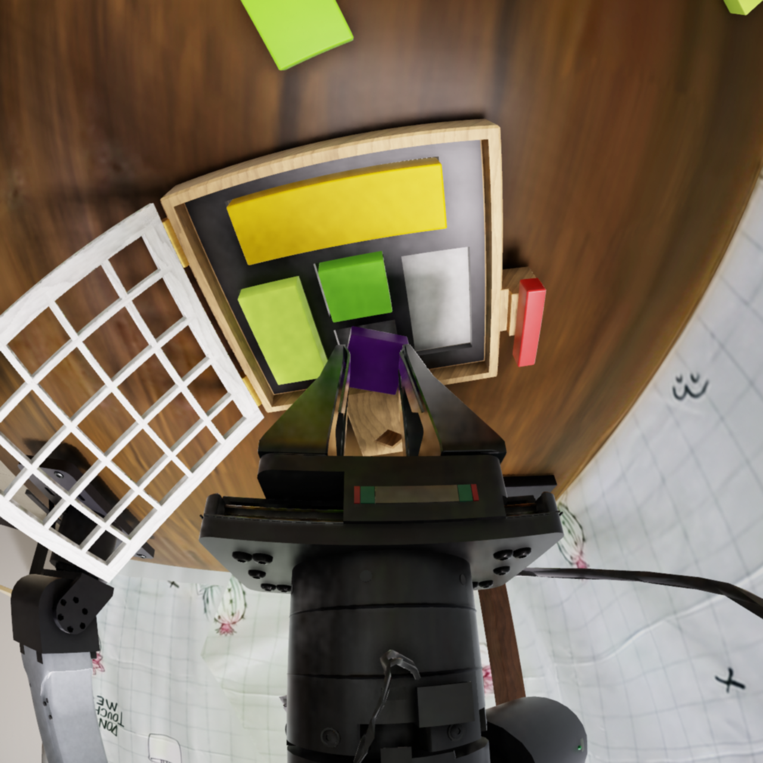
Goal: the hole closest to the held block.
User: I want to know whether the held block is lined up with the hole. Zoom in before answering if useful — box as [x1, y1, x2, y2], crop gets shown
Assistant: [280, 260, 440, 420]
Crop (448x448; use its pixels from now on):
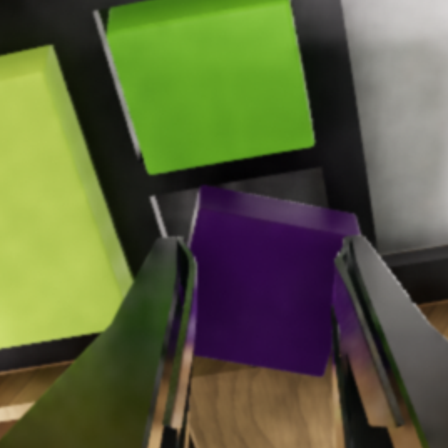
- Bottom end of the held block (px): [262, 268]
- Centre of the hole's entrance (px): [250, 245]
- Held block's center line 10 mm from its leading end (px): [263, 294]
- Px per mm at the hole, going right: 5.6
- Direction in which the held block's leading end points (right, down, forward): [-0.04, -0.51, 0.86]
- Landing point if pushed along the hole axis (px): [260, 246]
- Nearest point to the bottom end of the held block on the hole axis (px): [252, 267]
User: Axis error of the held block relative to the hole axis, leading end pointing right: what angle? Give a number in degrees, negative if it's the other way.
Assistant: 1
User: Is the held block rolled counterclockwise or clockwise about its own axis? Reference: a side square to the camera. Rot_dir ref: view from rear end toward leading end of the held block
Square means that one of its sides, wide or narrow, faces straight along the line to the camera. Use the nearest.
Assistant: Clockwise
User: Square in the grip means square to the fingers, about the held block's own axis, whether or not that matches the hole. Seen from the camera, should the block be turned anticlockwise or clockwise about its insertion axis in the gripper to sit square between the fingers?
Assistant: Anticlockwise
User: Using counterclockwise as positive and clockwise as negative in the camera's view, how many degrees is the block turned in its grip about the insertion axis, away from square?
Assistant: -10°
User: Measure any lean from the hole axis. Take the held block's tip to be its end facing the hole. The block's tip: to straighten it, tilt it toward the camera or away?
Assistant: Toward, by 15°.
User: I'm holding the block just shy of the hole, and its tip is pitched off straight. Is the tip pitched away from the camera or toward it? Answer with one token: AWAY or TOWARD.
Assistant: AWAY
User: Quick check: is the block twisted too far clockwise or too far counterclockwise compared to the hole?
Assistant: clockwise
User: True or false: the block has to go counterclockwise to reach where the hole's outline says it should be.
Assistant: True.
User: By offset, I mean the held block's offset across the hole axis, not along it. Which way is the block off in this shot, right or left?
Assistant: It's off to the right.
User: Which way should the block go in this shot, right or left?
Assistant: It should go left.
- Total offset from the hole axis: 1.7 mm
